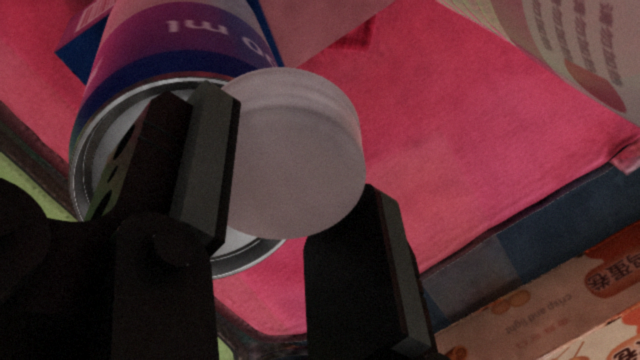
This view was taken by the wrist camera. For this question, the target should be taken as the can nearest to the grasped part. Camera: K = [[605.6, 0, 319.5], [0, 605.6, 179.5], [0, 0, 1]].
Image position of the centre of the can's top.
x=195, y=183
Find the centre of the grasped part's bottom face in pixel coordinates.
x=281, y=135
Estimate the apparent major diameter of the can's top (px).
203 px
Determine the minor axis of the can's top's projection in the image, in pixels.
172 px
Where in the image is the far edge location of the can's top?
x=215, y=260
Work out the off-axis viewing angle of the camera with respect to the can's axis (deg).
30 degrees
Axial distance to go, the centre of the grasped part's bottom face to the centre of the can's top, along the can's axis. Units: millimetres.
5.7 mm
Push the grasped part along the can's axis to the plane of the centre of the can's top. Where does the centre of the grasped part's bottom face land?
x=276, y=123
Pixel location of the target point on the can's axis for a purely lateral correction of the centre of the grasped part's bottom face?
x=196, y=196
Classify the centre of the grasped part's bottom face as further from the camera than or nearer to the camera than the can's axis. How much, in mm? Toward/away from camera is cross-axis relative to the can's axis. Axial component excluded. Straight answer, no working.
Nearer, 10.4 mm
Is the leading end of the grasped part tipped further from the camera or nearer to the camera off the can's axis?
Nearer
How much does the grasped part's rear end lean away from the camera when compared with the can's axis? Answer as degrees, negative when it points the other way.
10
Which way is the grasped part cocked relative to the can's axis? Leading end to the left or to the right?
Right
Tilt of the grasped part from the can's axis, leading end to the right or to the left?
Right
